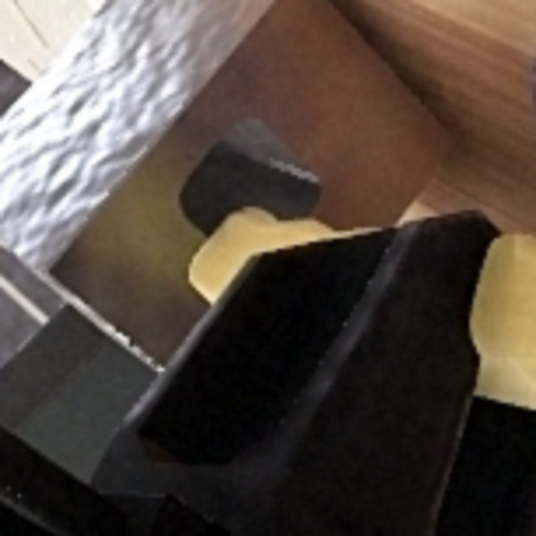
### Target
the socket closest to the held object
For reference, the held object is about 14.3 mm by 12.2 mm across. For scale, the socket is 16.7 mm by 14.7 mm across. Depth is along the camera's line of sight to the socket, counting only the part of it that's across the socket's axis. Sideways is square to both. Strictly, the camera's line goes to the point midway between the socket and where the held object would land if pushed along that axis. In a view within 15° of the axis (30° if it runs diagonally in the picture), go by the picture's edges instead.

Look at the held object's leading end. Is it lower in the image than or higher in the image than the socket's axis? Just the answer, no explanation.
Lower

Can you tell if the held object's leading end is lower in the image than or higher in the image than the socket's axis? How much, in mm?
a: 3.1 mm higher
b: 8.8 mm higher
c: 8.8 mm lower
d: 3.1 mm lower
c

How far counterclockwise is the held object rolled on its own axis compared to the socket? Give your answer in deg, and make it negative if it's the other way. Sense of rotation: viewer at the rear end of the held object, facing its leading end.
-2.5

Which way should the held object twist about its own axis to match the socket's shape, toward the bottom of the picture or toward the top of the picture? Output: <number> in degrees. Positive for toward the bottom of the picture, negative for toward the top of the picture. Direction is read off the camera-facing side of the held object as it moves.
+2.5

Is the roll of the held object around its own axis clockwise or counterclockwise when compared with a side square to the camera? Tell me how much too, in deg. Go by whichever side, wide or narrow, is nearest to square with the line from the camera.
Clockwise, 27.7°

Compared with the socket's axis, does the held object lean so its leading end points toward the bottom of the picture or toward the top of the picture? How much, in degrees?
Down, 9.2°

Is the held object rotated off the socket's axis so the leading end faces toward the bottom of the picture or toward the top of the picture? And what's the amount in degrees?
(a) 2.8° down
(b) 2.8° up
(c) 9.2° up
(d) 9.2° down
d
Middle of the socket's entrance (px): (251, 195)
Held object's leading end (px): (239, 271)
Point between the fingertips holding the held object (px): (445, 287)
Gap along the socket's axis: 3.3 mm
